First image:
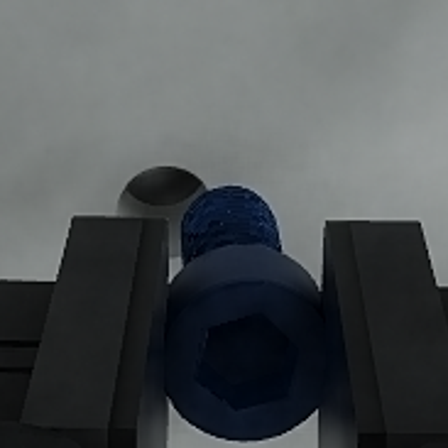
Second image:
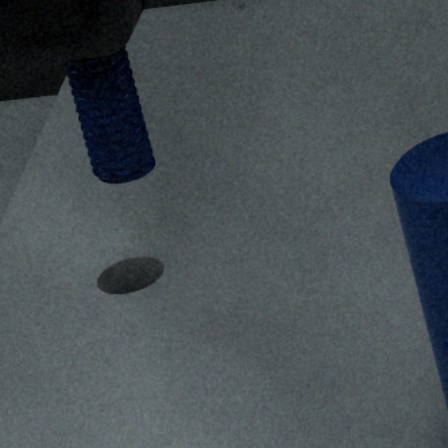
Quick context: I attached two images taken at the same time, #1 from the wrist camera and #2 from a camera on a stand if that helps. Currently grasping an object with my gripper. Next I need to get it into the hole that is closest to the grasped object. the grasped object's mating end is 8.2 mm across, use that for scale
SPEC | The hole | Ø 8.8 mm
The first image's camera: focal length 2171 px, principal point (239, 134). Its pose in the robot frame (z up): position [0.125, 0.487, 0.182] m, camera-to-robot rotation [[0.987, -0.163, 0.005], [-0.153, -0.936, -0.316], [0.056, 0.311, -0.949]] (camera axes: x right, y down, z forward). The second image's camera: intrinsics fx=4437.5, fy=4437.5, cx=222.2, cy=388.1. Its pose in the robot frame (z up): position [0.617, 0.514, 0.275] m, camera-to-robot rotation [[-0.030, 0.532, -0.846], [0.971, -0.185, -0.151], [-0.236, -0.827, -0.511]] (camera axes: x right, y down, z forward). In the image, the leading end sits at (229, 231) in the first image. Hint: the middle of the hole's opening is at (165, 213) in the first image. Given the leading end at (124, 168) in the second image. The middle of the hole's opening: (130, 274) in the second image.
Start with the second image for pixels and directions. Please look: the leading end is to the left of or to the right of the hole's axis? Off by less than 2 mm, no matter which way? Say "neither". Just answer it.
Right

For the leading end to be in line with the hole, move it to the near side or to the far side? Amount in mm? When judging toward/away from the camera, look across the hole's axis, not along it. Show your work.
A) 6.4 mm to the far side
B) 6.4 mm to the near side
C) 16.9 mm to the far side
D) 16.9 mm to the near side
The second image: leading end at (124, 168), hole at (130, 274)
The first image: leading end at (229, 231), hole at (165, 213)
Let g be the gap along the axis, d the offset away from the second image's camera, and s the offset to the right in the second image
s ≈ 3.2 mm
In the second image it looks 13.1 mm out along the axis: 0.87 g + 0.48 d = 13.1
In the first image it looks 5.2 mm across the axis (right is positive): -0.96 d - 0.28 s = 5.2
Solving: g = 18.6 mm, d = -6.4 mm
So: A

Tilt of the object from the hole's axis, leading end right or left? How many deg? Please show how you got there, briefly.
Leading end at (124, 168)
10 mm back along its center line: (106, 100)
If it were straight, that would be at (105, 101)
The difference has a component of 0.9 px right
At about 7.92 px/mm, that's 0.9 / 7.92 = 0.1 mm
Its back end leans asin(0.1 / 10) = 1° that way, so its leading end points left
So: Left, 1 degree

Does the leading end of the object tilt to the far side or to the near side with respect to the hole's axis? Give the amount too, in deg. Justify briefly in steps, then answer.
If it were straight, the object would be seen about 62° from end-on
It's seen about 62° from end-on
Its back end leans 62 - 62 = 0°
So: 0 degrees
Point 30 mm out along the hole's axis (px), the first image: (174, 344)
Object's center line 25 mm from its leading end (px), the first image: (245, 349)
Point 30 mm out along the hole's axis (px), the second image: (72, 76)
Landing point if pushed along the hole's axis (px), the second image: (160, 290)
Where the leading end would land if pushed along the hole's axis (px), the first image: (218, 160)
